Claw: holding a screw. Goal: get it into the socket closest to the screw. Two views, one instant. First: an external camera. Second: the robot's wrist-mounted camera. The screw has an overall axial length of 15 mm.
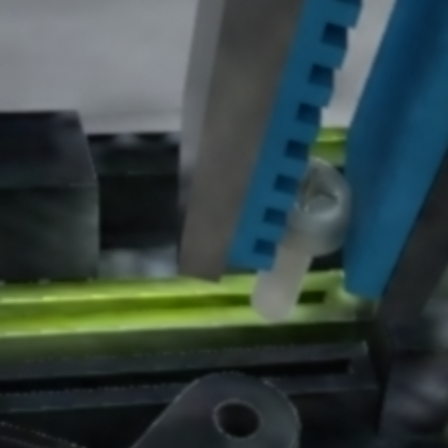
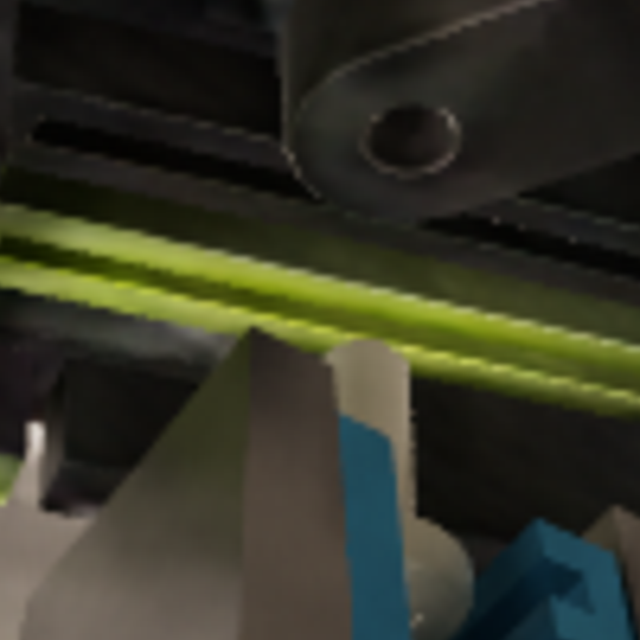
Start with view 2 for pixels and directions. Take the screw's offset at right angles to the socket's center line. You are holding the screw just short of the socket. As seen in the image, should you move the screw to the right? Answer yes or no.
Yes
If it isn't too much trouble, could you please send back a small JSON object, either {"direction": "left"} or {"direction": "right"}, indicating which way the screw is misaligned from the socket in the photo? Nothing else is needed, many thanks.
{"direction": "left"}
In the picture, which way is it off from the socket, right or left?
left
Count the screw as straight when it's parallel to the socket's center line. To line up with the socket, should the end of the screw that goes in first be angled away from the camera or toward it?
toward
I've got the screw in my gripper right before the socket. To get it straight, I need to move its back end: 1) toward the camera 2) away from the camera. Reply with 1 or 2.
2
